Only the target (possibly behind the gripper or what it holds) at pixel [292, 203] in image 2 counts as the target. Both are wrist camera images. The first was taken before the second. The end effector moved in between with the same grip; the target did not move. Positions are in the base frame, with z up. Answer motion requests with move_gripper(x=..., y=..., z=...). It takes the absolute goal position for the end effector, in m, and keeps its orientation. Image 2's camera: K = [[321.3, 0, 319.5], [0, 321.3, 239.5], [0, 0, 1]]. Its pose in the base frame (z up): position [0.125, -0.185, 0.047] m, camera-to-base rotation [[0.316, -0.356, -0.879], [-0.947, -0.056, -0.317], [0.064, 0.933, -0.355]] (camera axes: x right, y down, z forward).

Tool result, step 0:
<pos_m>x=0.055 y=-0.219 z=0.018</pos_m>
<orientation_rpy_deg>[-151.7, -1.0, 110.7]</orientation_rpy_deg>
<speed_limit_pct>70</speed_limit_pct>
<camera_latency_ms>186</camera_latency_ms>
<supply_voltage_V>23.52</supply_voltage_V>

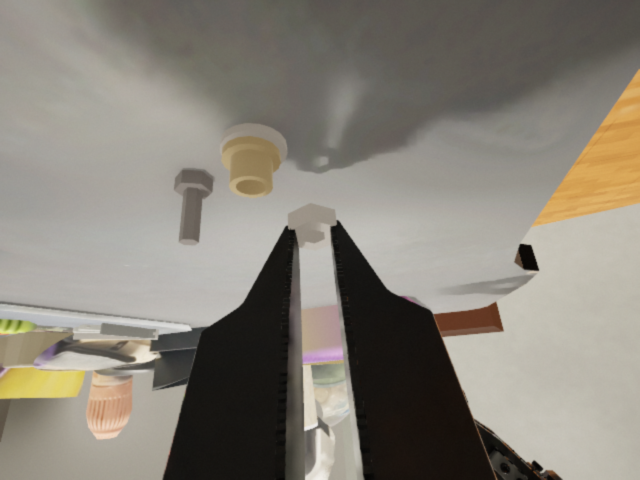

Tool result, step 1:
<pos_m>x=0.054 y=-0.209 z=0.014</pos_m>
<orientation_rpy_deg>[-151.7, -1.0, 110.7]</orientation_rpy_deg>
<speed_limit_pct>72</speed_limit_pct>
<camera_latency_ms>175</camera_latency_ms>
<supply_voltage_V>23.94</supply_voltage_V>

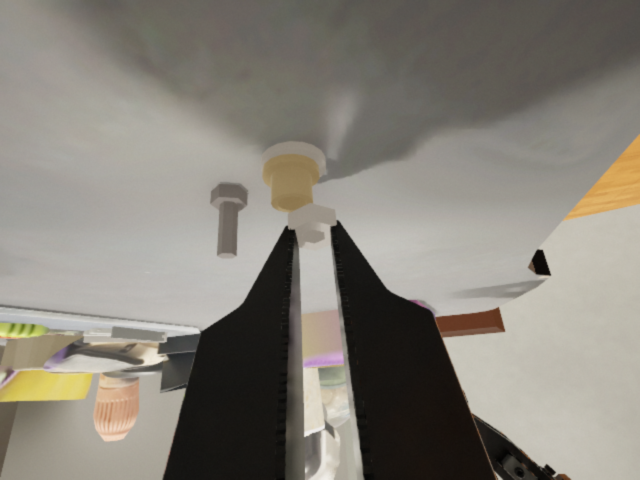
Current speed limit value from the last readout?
72%
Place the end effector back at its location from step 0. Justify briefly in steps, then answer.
Now at x=0.054 y=-0.209 z=0.014
Move by x=0.001 y=-0.010 z=0.004
x: 0.054 + 0.001 = 0.055
y: -0.209 - 0.010 = -0.219
z: 0.014 + 0.004 = 0.018
=> move_gripper(x=0.055, y=-0.219, z=0.018)
